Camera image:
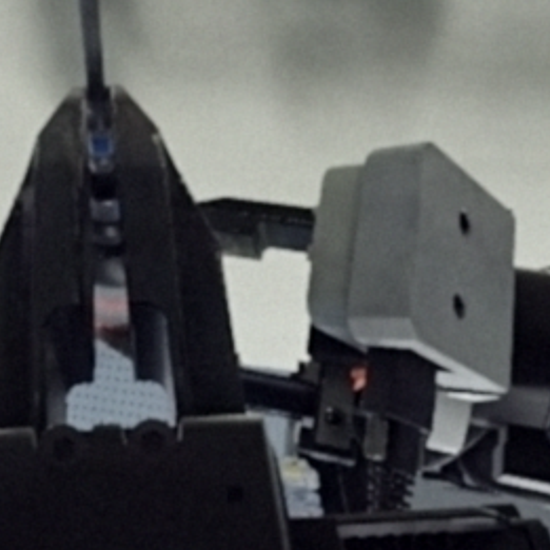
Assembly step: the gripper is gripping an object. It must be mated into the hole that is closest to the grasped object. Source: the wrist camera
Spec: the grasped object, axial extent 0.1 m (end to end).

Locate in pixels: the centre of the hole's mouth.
[104, 182]
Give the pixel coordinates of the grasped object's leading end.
[102, 162]
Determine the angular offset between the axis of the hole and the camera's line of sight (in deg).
19 deg
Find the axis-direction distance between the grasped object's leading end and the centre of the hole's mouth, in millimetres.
2.7 mm
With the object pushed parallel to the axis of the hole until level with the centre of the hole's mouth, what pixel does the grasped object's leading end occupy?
[103, 166]
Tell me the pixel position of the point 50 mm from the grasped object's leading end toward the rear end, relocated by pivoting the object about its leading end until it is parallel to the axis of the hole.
[91, 63]
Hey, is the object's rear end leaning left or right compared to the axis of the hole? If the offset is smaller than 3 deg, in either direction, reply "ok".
ok
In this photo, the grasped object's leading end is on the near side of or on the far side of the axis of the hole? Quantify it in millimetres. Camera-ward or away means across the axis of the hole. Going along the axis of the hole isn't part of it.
far side, 4.3 mm
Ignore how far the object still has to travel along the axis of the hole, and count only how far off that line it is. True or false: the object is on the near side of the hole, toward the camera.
False
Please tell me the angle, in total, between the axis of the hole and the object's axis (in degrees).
0 deg
